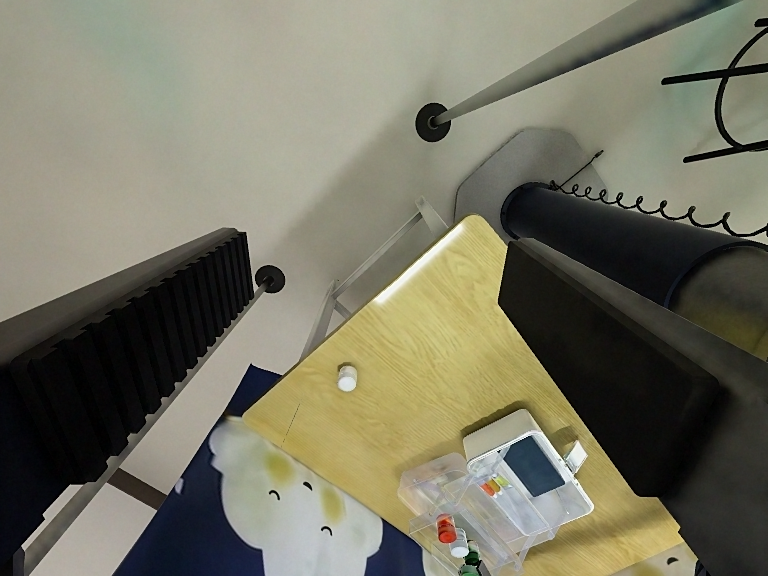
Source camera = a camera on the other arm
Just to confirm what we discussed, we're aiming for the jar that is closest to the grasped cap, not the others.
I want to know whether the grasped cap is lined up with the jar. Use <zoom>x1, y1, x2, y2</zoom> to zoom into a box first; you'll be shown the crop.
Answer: <zoom>410, 476, 510, 576</zoom>
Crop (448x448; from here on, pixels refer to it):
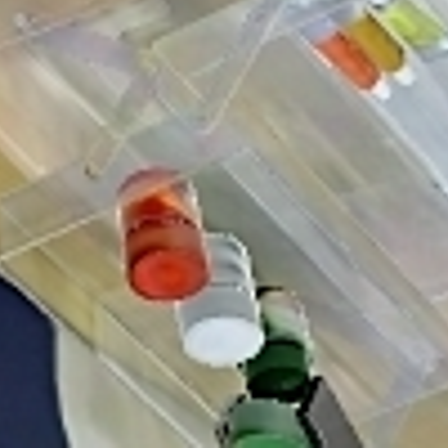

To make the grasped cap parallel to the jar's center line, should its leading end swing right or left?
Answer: Left
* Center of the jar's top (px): [280, 386]
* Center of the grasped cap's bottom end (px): [272, 418]
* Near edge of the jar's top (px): [276, 366]
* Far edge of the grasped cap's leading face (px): [277, 438]
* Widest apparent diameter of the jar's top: 67 px
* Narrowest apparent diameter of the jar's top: 40 px
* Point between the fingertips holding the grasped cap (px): [270, 406]
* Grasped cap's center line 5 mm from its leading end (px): [272, 433]
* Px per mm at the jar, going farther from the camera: 1.4
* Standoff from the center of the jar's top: 13.7 mm
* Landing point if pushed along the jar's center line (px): [264, 380]
